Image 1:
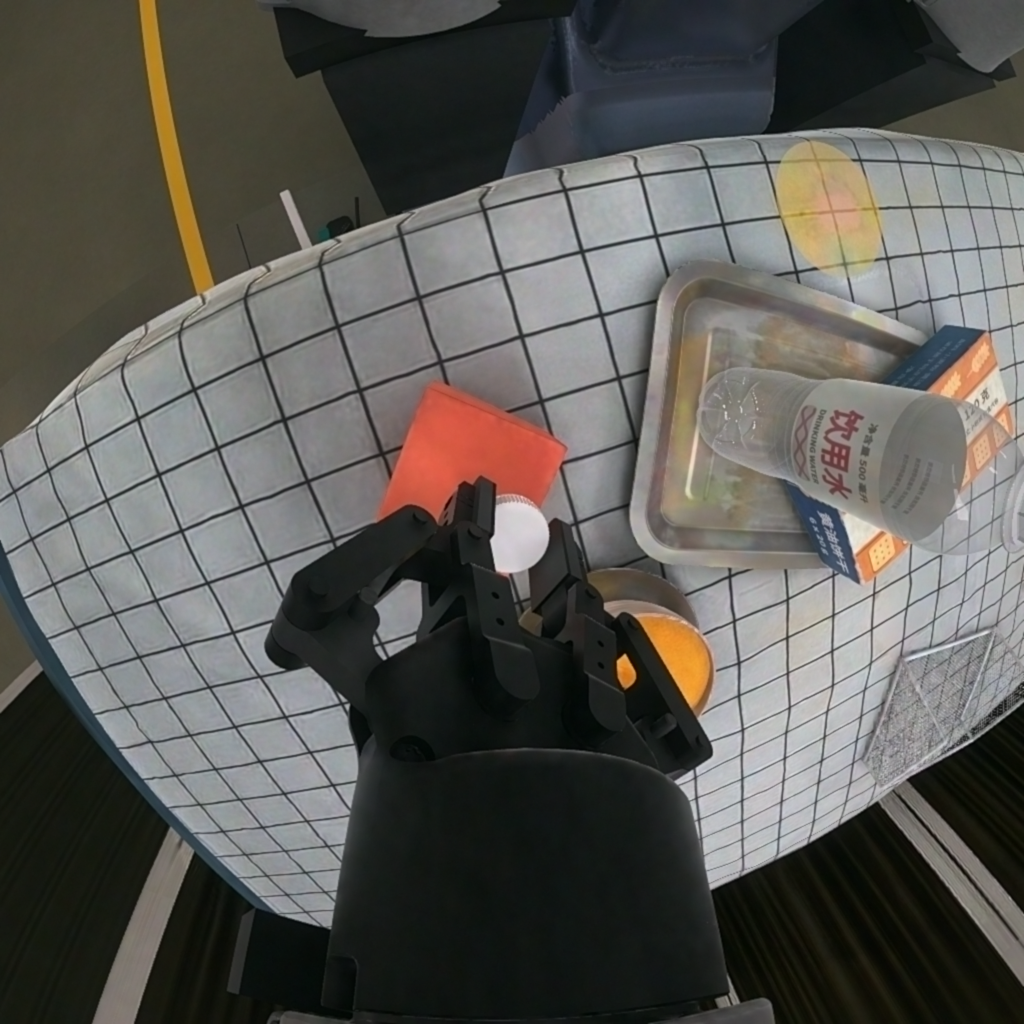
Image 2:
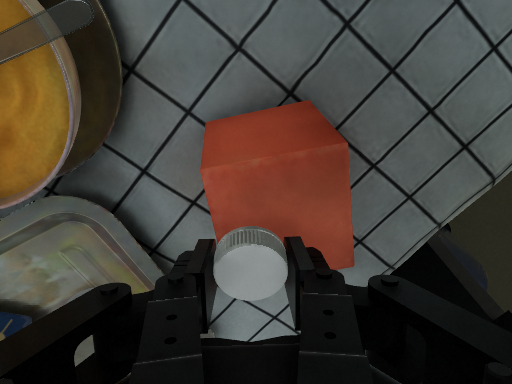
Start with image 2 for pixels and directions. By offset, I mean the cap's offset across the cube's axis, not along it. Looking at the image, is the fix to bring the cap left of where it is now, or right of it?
The fix is to bring it right.
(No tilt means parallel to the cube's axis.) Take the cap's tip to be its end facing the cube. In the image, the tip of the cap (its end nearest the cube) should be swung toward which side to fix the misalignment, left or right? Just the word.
left
